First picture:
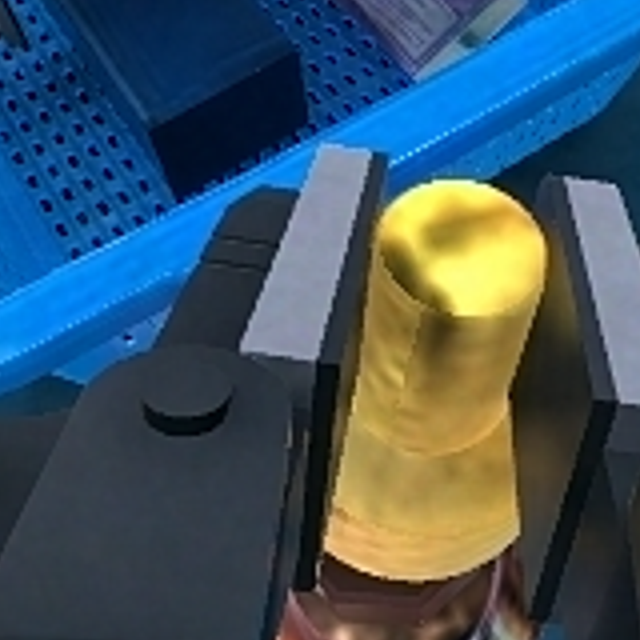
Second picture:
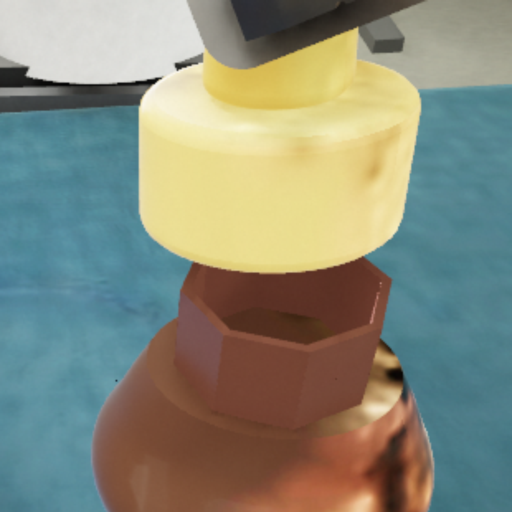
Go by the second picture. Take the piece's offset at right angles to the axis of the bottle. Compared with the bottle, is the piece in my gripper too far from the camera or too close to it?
It's too far from the camera.
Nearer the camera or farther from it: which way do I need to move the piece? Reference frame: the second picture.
Nearer the camera.
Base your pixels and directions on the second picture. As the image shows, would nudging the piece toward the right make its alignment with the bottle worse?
No
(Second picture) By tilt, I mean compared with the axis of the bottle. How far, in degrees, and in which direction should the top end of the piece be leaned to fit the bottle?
4° to the right
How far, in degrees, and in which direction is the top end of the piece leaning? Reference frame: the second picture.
4° to the left
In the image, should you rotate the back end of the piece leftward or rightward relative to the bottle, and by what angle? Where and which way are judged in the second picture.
Rightward, 4°
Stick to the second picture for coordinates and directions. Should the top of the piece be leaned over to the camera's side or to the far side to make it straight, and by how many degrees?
To the camera's side, 7 degrees.
